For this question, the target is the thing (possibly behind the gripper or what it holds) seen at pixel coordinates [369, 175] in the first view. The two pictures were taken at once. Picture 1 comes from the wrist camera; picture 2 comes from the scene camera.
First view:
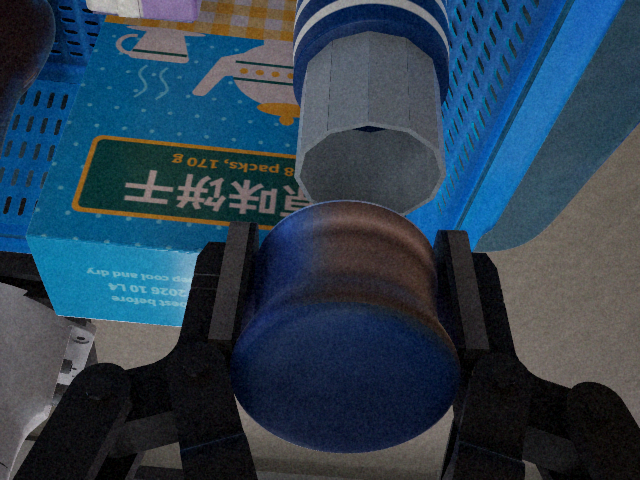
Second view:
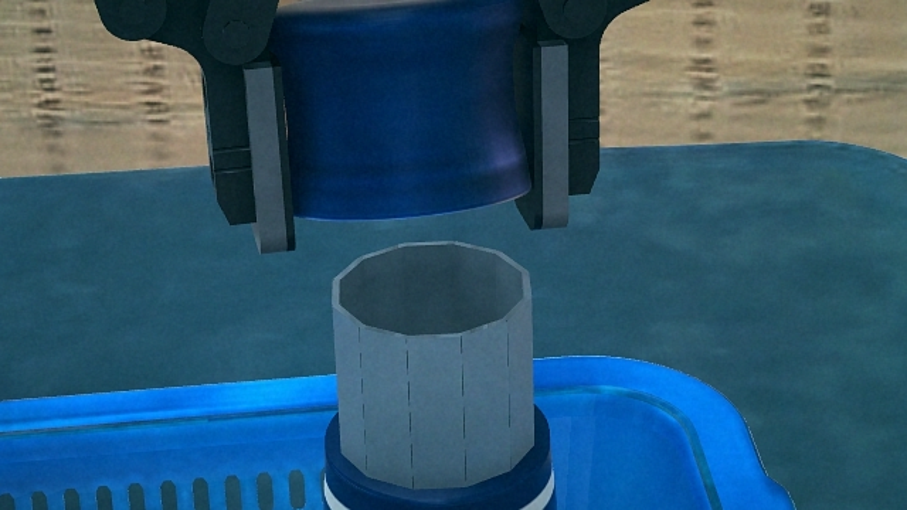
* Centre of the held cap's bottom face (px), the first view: (345, 275)
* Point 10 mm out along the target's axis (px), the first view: (369, 205)
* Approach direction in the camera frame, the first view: [0.05, -0.82, 0.57]
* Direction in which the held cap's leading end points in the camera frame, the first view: [0.04, -0.60, 0.80]
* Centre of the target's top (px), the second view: (431, 287)
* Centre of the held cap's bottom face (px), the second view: (409, 197)
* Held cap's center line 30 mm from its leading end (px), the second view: (394, 41)
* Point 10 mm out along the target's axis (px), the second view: (429, 243)
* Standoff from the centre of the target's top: 26 mm
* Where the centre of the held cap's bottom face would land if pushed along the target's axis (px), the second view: (414, 314)
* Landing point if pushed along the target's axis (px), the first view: (348, 197)

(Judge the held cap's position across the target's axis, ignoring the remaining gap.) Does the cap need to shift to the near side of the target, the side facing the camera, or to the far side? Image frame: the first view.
near

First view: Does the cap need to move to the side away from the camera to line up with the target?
No

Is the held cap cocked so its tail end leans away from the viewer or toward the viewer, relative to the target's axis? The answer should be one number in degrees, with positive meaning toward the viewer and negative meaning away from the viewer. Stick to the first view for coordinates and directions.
+18

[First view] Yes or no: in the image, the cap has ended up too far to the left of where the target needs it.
Yes
